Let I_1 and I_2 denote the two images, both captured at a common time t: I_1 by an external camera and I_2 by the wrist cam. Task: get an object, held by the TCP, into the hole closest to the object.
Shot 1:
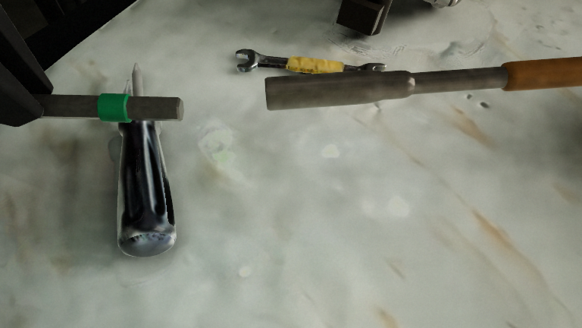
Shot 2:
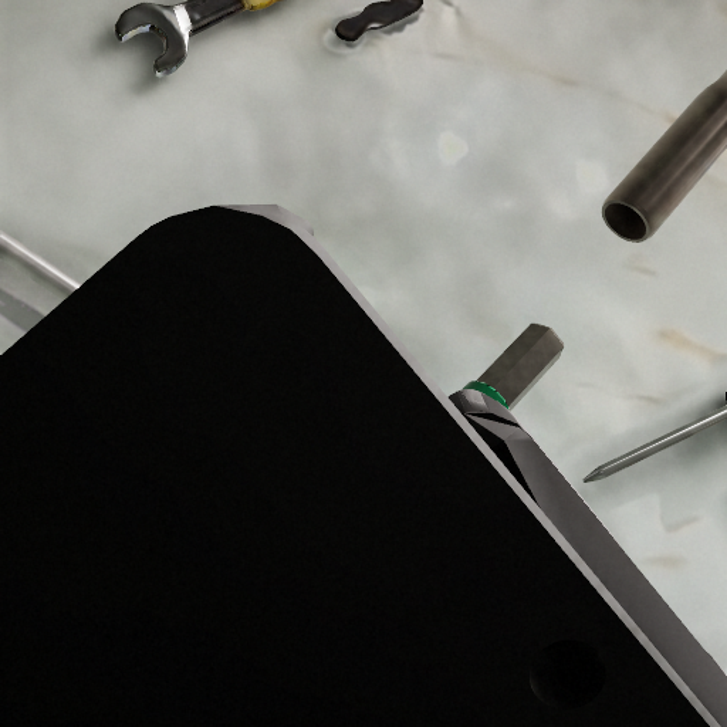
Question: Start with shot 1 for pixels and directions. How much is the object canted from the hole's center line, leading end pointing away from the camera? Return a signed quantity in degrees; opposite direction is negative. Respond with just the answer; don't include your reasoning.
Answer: 0
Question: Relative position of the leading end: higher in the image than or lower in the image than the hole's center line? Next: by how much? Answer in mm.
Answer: 3 mm lower
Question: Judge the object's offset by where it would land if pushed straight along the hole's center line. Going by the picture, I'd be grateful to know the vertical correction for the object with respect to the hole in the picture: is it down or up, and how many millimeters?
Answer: Up, 3 mm
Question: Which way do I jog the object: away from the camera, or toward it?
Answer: away
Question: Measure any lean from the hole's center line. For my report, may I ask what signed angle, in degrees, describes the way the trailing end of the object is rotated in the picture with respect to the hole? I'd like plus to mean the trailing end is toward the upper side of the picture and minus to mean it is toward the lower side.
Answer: +5°
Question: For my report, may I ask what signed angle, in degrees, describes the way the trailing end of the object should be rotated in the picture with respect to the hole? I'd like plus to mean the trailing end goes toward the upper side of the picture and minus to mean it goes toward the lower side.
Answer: -5°
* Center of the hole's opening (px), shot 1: [266, 94]
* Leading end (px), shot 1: [181, 109]
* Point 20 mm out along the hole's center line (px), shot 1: [212, 98]
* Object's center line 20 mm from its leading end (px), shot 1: [126, 108]
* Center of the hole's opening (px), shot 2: [625, 221]
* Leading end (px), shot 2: [547, 338]
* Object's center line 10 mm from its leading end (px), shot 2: [517, 370]
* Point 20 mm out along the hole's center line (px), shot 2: [569, 286]
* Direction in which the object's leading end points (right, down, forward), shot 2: [0.67, -0.64, 0.36]
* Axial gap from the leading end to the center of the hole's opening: 31 mm
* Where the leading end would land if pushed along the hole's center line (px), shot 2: [635, 235]
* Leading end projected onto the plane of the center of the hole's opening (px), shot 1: [266, 103]
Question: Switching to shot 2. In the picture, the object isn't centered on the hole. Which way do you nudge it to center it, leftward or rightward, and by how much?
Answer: Leftward, 4 mm
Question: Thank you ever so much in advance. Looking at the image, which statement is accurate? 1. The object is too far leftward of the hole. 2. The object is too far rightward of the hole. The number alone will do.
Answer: 2
